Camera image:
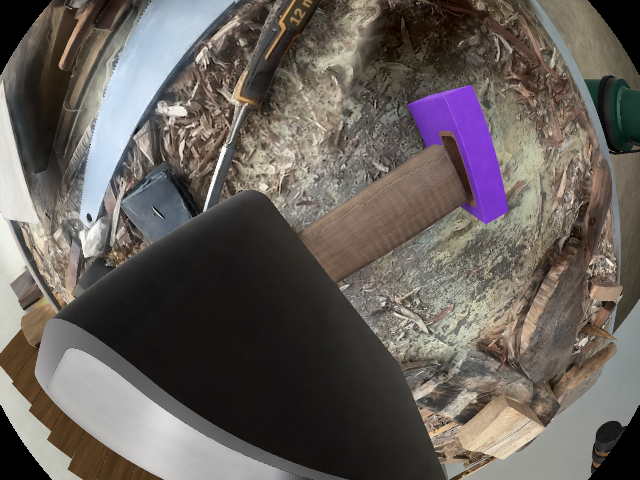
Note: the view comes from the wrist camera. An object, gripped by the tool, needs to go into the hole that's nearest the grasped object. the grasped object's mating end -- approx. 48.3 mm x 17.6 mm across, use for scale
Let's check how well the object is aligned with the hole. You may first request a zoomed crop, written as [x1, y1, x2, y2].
[290, 70, 520, 300]
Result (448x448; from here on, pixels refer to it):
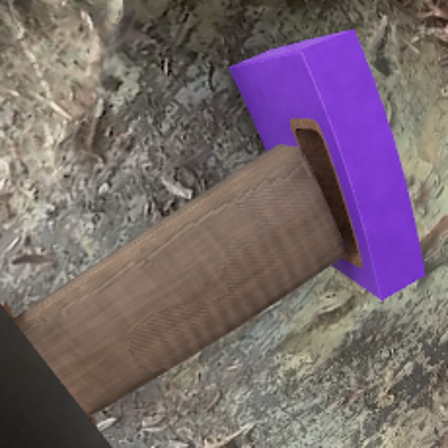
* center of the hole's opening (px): [328, 193]
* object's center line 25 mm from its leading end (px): [265, 232]
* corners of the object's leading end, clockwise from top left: [281, 141], [302, 145], [349, 255], [328, 243]
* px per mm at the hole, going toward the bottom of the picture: 2.7
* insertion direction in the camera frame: [0.87, -0.44, -0.22]
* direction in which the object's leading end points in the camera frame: [0.82, -0.53, -0.22]
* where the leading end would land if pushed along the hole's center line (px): [326, 193]
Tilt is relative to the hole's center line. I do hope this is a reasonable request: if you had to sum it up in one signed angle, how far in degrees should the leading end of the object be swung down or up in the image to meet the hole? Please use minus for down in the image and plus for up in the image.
-6°
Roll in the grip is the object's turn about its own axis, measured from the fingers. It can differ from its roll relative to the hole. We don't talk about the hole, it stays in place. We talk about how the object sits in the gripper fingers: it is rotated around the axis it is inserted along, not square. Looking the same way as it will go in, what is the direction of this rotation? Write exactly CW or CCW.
CW
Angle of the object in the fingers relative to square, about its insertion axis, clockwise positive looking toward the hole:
+3°
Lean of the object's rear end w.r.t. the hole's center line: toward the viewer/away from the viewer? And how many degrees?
0°
